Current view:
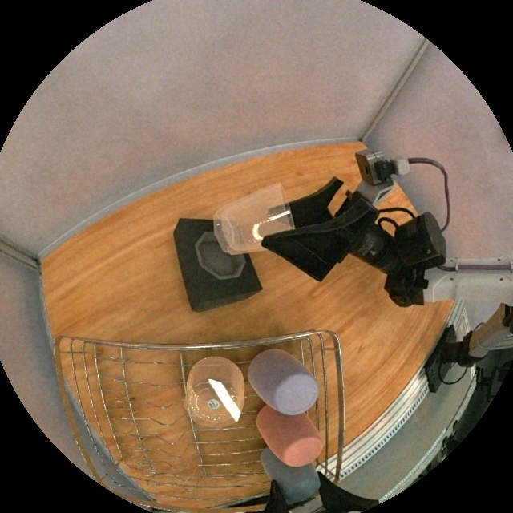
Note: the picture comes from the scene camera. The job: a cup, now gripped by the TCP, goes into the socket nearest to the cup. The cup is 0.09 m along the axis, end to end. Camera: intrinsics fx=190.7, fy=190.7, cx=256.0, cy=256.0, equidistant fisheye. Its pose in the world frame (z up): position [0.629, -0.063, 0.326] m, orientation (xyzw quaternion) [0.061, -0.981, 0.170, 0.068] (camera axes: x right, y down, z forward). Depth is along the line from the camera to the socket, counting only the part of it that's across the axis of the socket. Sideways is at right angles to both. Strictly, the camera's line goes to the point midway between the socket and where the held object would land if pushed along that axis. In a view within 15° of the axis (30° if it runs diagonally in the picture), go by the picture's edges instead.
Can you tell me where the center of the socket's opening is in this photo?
(221, 253)
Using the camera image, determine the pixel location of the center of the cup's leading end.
(225, 231)
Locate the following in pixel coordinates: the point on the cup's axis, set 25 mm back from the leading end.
(241, 226)
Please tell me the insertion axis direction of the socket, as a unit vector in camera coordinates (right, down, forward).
[-0.56, 0.48, 0.67]
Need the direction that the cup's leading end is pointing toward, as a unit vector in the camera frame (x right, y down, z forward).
[-0.93, 0.21, 0.29]
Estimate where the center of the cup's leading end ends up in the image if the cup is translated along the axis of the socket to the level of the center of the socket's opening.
(217, 241)
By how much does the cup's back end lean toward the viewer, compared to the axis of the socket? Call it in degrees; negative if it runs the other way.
-16
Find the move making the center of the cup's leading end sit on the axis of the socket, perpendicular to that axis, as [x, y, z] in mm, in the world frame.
[-9.1, 18.8, 1.7]
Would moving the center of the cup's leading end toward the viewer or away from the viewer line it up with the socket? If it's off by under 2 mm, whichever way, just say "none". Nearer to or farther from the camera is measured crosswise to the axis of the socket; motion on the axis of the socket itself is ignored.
Toward
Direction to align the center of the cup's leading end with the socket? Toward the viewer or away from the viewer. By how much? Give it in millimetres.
13.6 mm toward
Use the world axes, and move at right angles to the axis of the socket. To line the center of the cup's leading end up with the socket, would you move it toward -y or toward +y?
+y
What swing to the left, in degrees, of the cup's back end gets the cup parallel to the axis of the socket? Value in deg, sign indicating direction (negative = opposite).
+31
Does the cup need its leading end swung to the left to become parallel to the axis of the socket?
No
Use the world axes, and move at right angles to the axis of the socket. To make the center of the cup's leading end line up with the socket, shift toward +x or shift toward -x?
-x
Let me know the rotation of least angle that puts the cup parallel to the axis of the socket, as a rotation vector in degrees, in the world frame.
[-2, 33, 10]
